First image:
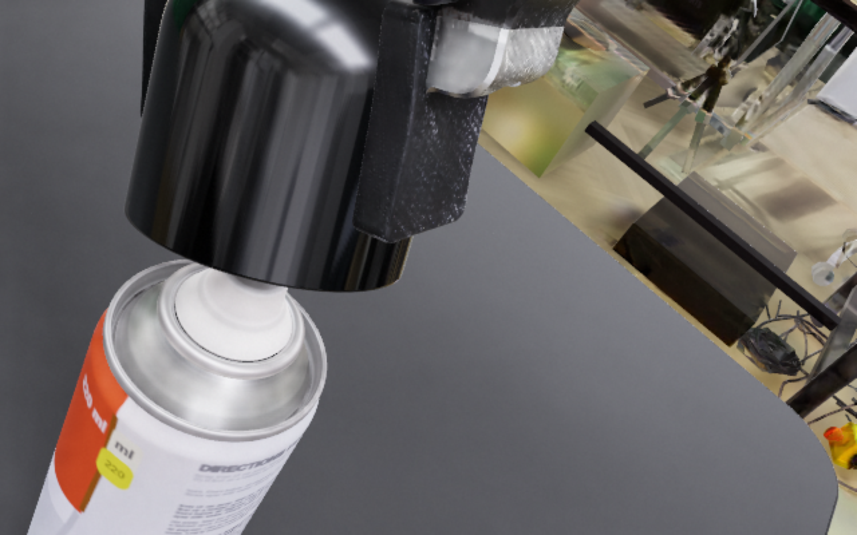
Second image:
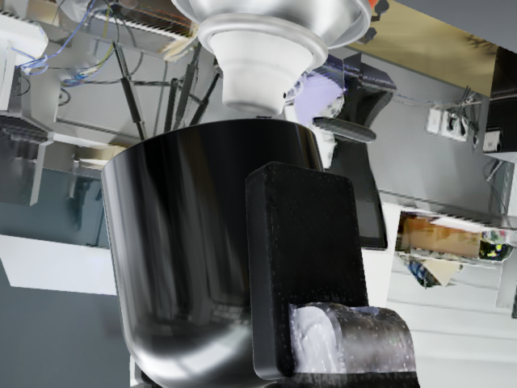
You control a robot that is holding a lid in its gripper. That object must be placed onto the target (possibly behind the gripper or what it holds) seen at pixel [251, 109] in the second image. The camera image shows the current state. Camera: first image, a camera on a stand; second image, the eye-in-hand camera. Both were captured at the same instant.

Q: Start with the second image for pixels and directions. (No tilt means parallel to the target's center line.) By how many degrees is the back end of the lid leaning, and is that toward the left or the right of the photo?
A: 20°, toward the right.
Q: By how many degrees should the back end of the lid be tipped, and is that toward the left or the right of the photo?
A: 20°, toward the left.
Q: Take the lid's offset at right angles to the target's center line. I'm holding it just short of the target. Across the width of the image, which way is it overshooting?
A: To the left.
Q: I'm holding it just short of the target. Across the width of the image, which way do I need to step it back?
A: To the right.
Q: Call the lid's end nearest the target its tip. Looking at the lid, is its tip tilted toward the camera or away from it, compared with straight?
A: away
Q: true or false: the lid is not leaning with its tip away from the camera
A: false
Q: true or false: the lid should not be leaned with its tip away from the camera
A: true
